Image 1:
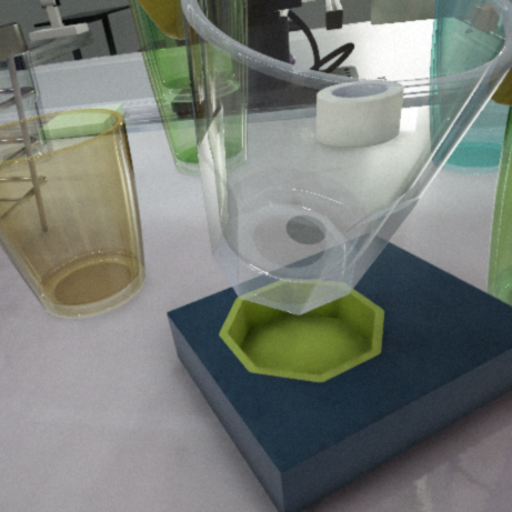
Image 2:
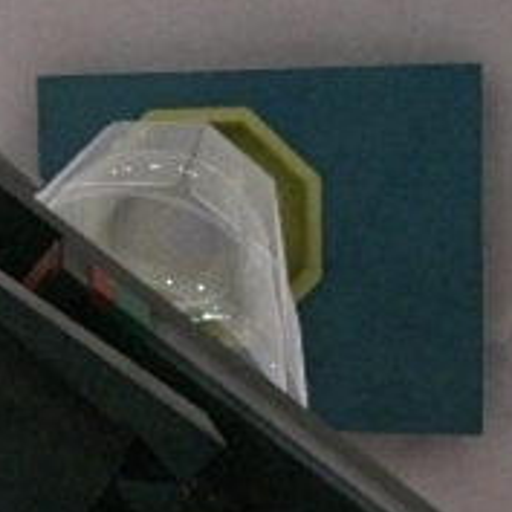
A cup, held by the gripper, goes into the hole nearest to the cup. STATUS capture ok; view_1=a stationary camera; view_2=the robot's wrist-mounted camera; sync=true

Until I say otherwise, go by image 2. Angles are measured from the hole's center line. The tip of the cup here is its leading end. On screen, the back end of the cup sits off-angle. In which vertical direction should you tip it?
Up
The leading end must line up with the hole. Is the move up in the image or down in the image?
Down
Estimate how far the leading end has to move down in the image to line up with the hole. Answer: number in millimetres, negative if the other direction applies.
4.5
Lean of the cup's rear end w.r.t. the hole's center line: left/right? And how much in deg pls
1.3 degrees right
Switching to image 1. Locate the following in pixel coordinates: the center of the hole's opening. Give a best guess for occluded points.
(301, 322)
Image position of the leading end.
(285, 254)
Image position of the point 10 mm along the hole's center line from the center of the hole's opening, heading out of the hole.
(300, 299)
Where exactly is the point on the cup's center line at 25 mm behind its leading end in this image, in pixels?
(301, 193)
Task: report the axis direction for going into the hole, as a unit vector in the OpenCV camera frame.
[0.13, 0.78, 0.61]
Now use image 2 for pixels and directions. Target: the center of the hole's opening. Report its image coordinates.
(200, 228)
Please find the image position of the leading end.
(168, 221)
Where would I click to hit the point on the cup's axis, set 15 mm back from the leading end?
(156, 256)
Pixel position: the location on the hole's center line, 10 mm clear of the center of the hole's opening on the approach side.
(192, 233)
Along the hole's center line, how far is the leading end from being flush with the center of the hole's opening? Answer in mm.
26.1 mm
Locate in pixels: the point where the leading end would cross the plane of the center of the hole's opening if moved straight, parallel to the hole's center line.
(190, 209)
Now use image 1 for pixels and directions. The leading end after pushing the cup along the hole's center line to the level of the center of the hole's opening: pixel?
(288, 318)
